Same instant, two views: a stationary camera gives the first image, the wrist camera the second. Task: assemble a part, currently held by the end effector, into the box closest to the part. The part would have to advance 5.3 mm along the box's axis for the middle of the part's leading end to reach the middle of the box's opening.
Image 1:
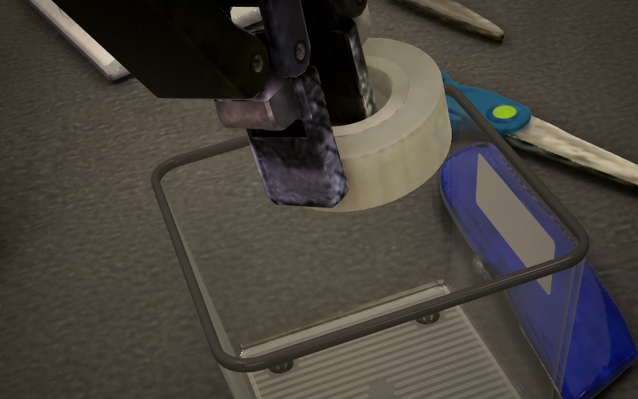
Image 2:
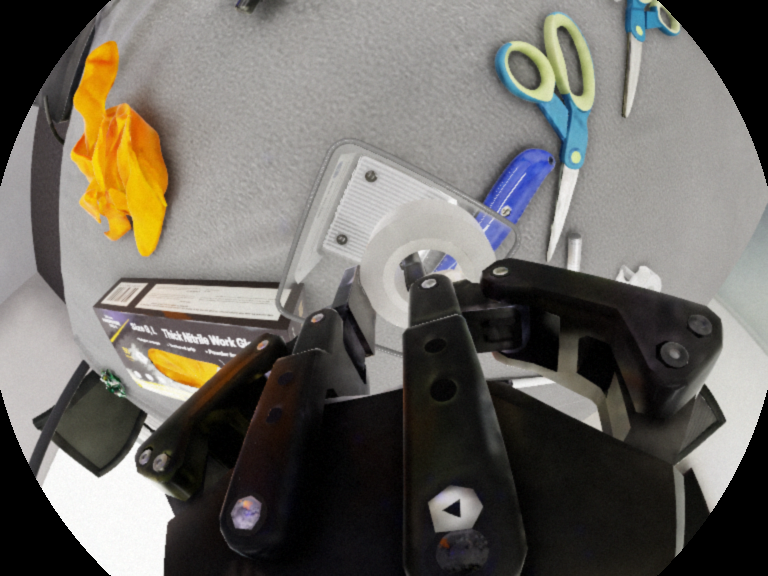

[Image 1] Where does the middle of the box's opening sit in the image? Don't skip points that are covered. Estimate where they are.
(351, 201)
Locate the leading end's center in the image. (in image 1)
(357, 146)
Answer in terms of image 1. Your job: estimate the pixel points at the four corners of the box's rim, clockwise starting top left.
(152, 165), (443, 79), (592, 245), (226, 366)
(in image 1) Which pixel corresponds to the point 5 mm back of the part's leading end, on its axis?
(354, 133)
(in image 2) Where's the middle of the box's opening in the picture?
(392, 274)
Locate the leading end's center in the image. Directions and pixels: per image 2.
(428, 257)
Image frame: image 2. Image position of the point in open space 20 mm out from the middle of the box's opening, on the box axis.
(394, 298)
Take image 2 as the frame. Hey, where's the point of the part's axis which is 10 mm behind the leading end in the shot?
(428, 269)
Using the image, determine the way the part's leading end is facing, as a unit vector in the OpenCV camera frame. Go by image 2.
[0.11, -0.56, 0.82]
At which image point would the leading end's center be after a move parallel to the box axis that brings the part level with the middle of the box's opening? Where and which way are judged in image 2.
(426, 252)
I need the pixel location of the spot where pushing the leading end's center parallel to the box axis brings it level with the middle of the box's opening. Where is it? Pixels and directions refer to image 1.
(360, 162)
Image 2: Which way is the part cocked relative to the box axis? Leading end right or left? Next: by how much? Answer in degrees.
Right, 7 degrees
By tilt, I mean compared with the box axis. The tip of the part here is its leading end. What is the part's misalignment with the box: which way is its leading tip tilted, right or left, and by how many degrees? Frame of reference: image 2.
Right, 7 degrees
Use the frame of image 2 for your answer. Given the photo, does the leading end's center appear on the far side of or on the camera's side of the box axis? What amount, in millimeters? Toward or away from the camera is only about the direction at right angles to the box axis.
Camera's side, 8 mm
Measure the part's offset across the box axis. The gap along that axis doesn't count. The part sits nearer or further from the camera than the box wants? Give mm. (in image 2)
Nearer, 8 mm.
